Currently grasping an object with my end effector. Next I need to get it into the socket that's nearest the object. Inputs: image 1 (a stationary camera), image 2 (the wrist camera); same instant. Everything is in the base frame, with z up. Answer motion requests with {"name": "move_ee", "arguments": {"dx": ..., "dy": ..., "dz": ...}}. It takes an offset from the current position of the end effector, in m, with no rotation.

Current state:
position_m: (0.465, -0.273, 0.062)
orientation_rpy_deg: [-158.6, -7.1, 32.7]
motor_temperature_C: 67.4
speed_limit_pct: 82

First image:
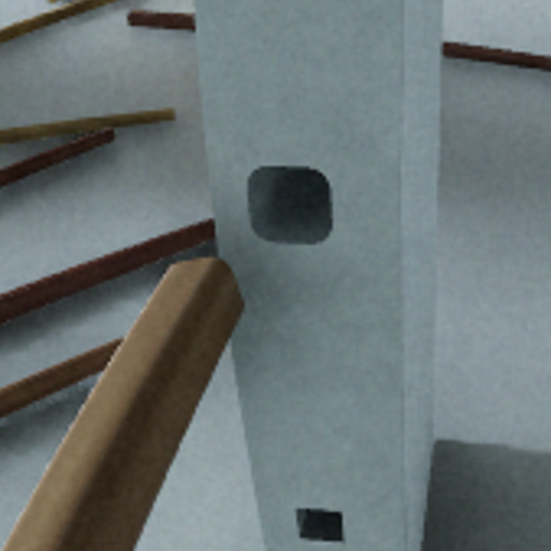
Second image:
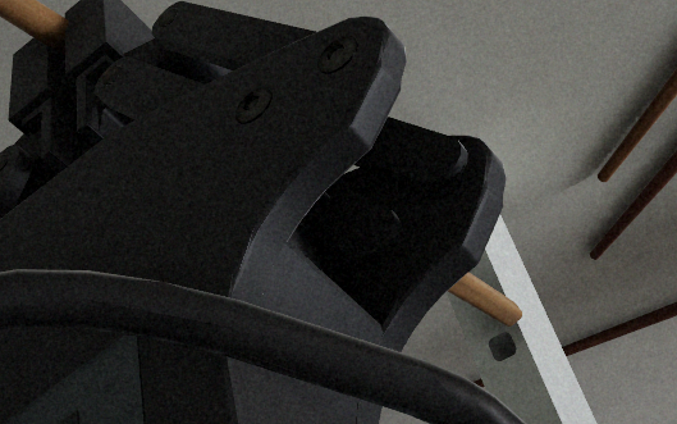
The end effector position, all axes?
(0.465, -0.273, 0.062)
